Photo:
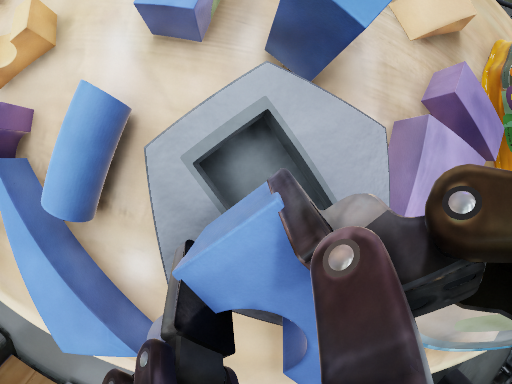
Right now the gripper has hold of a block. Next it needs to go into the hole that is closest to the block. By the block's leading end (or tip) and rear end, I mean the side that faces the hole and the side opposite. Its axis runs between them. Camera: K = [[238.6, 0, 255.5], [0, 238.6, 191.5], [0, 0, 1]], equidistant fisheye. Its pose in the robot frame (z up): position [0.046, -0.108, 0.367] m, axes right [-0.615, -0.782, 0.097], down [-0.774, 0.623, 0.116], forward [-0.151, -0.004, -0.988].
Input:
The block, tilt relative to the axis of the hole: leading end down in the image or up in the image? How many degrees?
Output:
Up, 6 degrees

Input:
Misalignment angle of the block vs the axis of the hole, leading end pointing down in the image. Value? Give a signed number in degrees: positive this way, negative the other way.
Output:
-6

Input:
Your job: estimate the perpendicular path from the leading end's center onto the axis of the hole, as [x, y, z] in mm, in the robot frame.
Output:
[22.6, -12.7, 0.0]

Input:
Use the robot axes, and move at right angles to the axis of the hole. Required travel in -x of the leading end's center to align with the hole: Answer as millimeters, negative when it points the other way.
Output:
-22.6

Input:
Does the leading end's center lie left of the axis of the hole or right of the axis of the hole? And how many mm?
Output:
Right, 4.0 mm

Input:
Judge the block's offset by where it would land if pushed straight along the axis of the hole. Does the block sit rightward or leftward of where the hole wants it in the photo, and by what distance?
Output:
Rightward, 4.0 mm

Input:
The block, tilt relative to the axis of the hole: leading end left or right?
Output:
Right

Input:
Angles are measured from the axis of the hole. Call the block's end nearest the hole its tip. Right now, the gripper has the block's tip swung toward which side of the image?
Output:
Right

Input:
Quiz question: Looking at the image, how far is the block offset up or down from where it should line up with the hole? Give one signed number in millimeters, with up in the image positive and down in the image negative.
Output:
-25.6 mm

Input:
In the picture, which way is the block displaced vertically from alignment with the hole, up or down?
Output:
Down

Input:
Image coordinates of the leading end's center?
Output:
(292, 267)

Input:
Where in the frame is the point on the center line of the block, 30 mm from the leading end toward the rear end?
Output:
(297, 312)

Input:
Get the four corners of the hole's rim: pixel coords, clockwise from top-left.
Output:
(191, 162), (267, 108), (357, 244), (292, 293)

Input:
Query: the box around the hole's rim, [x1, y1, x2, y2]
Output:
[191, 108, 357, 293]

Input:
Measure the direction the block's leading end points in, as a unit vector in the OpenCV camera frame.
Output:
[0.08, -0.23, 0.97]

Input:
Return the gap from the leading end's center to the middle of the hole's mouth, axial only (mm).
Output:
5.4 mm

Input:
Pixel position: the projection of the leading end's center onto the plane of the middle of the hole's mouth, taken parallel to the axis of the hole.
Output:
(289, 262)

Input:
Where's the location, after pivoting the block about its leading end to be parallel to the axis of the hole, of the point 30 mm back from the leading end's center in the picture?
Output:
(313, 303)
